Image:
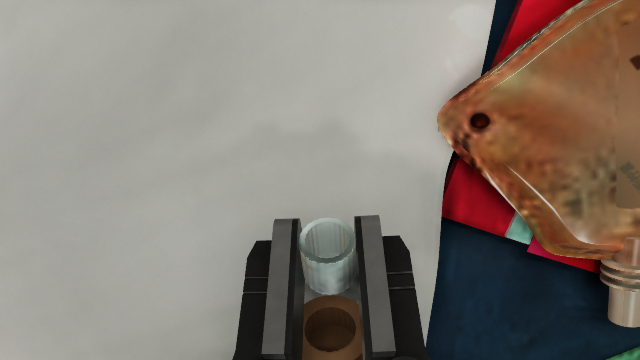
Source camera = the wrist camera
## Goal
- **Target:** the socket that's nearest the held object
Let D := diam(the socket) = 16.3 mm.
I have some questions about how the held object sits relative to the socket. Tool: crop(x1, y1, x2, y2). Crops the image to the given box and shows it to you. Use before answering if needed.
crop(240, 170, 430, 360)
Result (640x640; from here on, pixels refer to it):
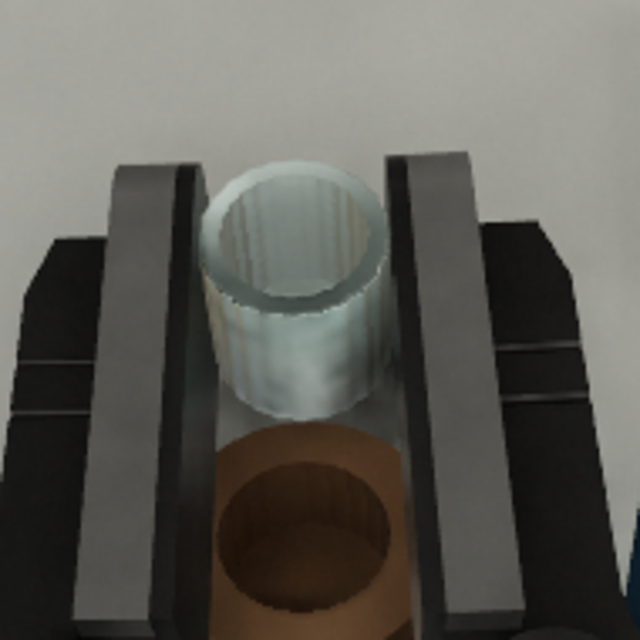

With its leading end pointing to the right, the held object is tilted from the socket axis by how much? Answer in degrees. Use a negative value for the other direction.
0

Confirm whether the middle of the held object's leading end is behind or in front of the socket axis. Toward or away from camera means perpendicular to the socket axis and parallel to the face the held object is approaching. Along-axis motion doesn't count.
Behind

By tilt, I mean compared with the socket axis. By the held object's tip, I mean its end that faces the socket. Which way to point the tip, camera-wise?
Toward the camera.

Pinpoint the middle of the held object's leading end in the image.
(303, 345)

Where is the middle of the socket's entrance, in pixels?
(303, 533)

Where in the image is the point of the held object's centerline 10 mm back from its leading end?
(297, 280)

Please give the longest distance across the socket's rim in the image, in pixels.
174

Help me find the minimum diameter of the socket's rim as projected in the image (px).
150

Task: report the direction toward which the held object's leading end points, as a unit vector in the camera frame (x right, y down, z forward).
[0.07, 0.69, 0.72]

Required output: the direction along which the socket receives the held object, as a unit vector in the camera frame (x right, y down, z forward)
[0.08, 0.80, 0.59]

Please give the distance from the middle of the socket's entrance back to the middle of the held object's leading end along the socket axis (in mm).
21

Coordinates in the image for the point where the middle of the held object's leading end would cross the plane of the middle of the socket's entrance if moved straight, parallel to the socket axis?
(318, 493)

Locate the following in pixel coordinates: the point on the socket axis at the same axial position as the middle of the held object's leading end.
(286, 385)
